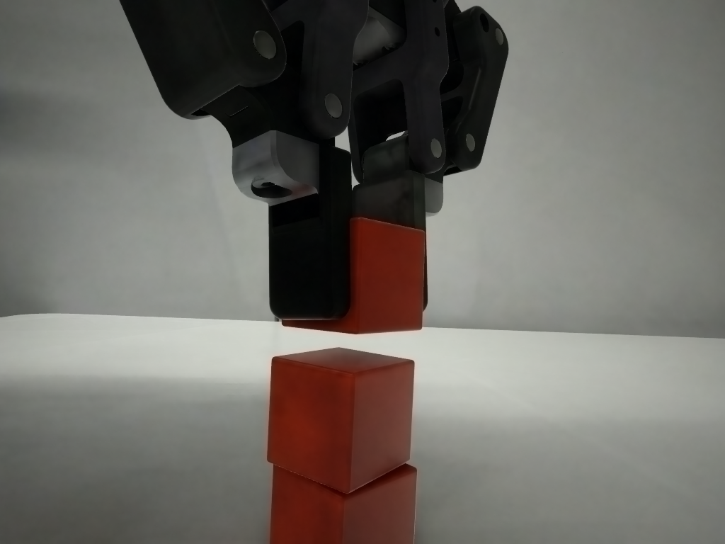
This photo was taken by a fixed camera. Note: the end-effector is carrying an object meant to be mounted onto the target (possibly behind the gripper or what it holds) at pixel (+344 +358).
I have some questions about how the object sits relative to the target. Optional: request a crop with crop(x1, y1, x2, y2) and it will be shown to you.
crop(210, 160, 480, 430)
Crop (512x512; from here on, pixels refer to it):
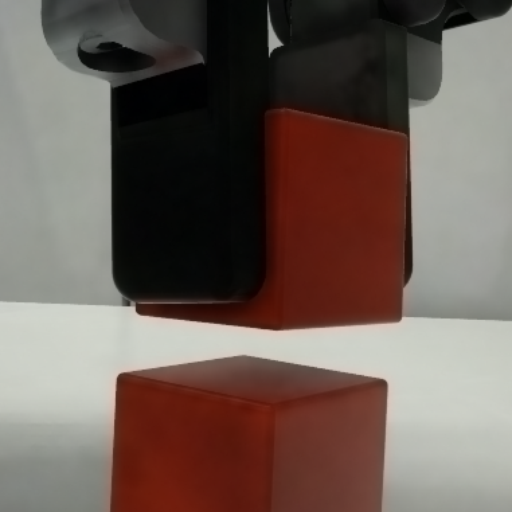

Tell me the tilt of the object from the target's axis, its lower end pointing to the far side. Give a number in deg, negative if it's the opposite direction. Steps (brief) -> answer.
If it were straight, the object would be seen about 83° from end-on
It's seen about 86° from end-on
Its top leans 86 - 83 = 3° to the far side, so its lower end points to the near side
Final answer: -3

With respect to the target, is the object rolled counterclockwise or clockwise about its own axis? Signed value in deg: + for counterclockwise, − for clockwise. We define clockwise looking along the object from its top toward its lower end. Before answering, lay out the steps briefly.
Across its lower end, its midline runs from (203, 312) to (346, 327)
Matched to the target, that would run from (198, 312) to (350, 326)
So it's rolled about 4° clockwise
Final answer: -4

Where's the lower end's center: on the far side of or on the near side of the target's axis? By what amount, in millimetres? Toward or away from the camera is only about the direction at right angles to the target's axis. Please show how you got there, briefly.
Lower end at (269, 319), target at (255, 375)
Gap along the axis ≈ 7.1 mm
Pushed straight on, it lands at (267, 372)
Its miss has a component of 3.4 px to the far side
Scale that way ≈ 1.36 px/mm
Offset = 3.4 / 1.36 = 2.5 mm
Final answer: 2.5 mm to the far side

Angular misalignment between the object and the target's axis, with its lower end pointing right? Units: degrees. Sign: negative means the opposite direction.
1

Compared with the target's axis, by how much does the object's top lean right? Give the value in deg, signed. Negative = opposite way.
-1

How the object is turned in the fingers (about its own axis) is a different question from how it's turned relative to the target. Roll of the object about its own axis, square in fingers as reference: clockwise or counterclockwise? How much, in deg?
2 degrees counterclockwise
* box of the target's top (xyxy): [112, 353, 392, 405]
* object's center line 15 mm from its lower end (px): (273, 206)
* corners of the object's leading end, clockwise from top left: (132, 315), (264, 310), (404, 323), (277, 331)
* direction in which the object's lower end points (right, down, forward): [-0.03, 1.00, -0.04]
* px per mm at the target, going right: 7.7
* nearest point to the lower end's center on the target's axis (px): (257, 321)
